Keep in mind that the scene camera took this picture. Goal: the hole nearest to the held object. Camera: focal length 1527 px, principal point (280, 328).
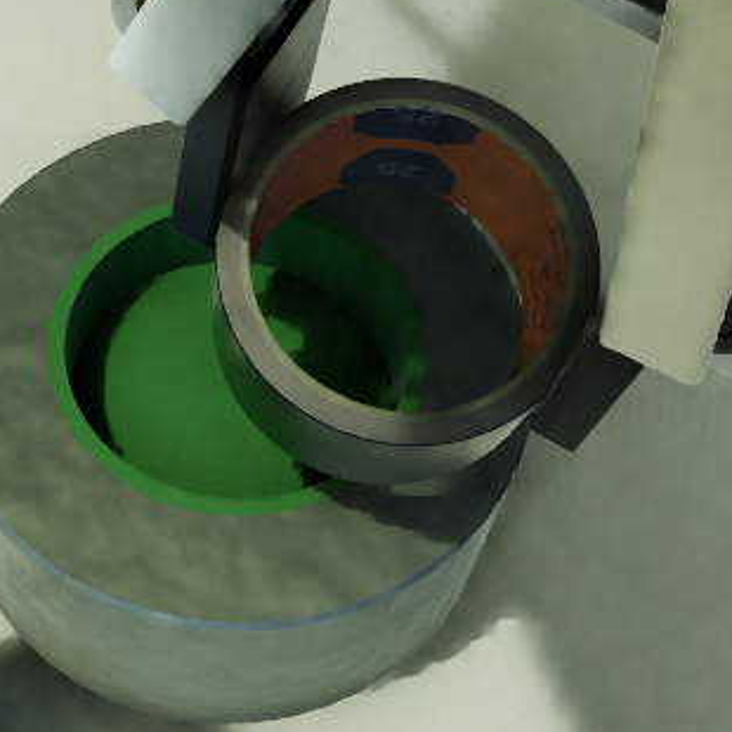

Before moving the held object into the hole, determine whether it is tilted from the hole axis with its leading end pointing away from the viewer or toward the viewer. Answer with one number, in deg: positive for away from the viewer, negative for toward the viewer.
16.7

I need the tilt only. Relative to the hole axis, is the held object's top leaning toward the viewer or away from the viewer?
toward
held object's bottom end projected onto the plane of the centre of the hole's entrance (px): (363, 394)
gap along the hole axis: 21.0 mm
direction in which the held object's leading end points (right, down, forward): [-0.06, 0.28, 0.96]
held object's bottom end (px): (382, 315)
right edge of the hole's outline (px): (408, 372)
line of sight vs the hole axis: 32.3°
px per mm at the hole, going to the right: 6.8

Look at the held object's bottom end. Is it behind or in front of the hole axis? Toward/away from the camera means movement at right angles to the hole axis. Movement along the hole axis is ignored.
in front

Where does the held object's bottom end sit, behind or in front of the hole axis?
in front
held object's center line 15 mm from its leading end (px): (397, 281)
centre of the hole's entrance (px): (238, 343)
